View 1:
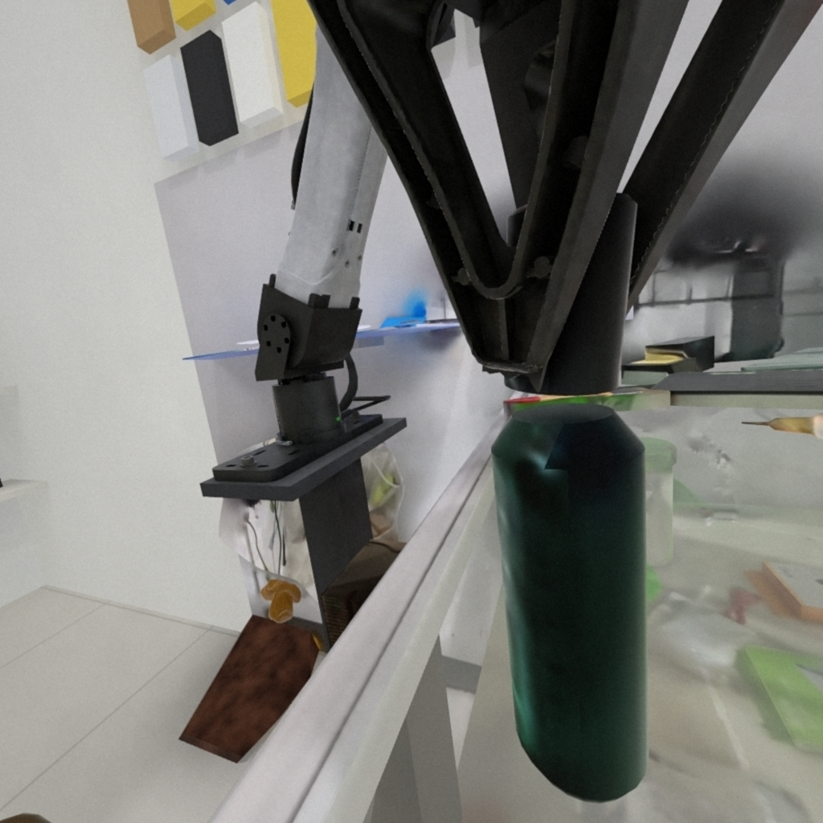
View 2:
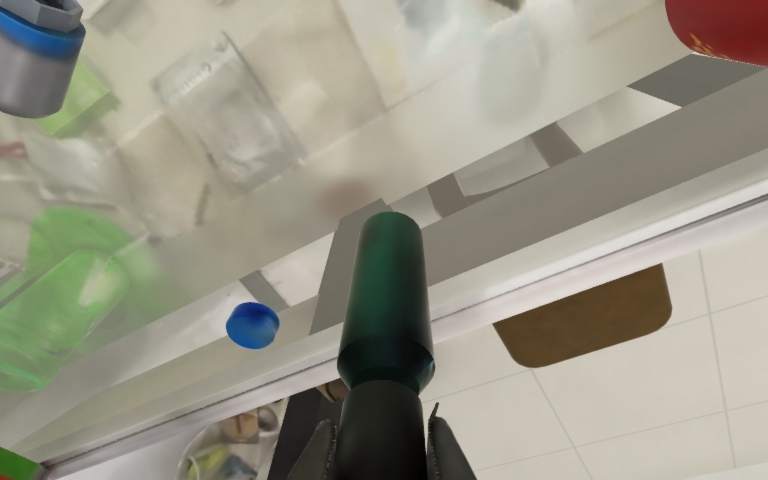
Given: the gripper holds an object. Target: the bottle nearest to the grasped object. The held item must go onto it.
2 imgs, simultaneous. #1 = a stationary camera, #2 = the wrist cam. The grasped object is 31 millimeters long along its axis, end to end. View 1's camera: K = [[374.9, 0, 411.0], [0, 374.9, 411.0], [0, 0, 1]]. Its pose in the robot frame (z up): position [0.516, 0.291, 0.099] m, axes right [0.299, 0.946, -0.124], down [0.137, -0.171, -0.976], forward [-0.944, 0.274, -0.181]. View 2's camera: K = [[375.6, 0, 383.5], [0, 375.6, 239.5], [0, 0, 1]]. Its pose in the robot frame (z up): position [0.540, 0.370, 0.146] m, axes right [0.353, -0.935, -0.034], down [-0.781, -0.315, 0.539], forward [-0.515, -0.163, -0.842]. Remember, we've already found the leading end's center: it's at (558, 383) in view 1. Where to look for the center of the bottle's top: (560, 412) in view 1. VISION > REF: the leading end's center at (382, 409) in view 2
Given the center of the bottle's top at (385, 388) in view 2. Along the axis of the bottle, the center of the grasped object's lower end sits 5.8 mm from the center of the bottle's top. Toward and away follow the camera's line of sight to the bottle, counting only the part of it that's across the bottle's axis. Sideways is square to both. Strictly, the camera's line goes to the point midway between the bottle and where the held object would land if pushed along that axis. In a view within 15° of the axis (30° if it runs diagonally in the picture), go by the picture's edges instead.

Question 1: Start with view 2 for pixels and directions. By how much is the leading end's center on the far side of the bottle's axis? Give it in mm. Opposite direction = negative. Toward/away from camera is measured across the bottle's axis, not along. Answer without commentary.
0.5
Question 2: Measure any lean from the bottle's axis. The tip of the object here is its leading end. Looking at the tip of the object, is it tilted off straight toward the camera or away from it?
Away
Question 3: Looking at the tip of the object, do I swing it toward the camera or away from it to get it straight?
Toward
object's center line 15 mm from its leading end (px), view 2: (380, 464)
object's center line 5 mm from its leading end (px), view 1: (559, 358)
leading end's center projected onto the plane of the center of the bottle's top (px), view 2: (383, 389)
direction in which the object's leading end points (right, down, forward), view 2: [0.03, -0.43, 0.90]
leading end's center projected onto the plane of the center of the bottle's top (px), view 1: (559, 411)
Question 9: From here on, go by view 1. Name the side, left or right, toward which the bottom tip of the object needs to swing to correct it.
right
